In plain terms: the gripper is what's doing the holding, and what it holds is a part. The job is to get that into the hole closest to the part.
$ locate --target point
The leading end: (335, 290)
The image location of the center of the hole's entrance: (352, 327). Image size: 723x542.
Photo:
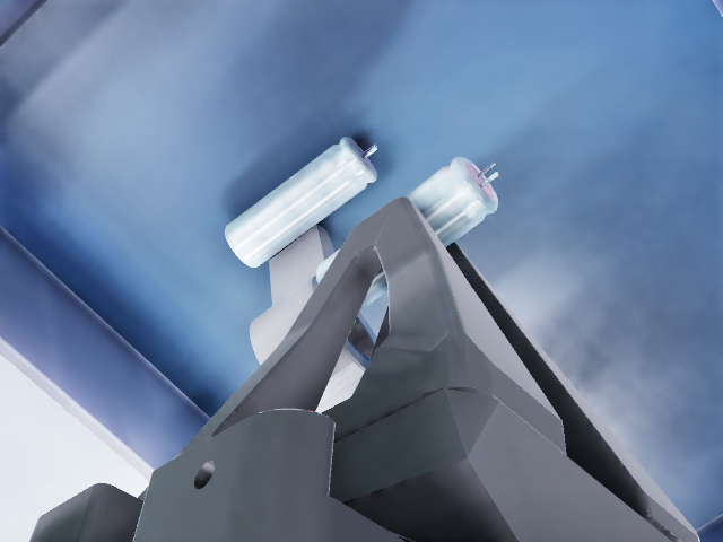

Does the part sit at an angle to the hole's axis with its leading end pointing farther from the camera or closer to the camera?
farther
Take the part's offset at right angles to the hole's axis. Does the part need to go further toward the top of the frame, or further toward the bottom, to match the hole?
Further toward the bottom
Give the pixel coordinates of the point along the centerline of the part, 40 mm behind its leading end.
(477, 182)
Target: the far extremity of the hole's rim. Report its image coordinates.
(359, 321)
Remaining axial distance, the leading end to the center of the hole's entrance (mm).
2 mm
